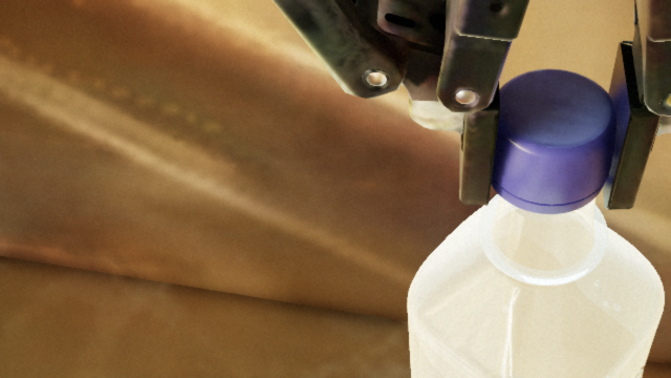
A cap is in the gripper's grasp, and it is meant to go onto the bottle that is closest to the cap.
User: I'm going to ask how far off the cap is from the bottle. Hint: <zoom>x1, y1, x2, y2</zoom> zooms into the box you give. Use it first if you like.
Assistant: <zoom>430, 40, 630, 240</zoom>
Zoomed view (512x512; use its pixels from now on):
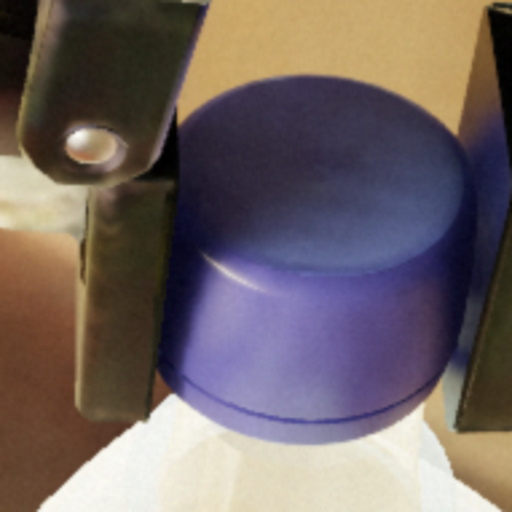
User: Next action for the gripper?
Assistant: Move the cap 1.3 mm right and 2.7 mm toward the camera. Then guide it straight on.
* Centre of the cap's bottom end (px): [294, 332]
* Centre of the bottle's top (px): [303, 373]
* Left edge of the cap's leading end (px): [142, 312]
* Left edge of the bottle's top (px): [182, 358]
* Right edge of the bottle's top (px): [427, 387]
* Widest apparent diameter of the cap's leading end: 310 px
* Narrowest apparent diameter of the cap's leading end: 226 px
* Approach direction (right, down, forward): [0.09, 0.63, 0.77]
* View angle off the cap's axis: 41.4°
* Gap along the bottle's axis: 2.6 mm
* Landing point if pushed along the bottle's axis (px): [291, 350]
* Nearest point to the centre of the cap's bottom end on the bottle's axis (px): [305, 355]
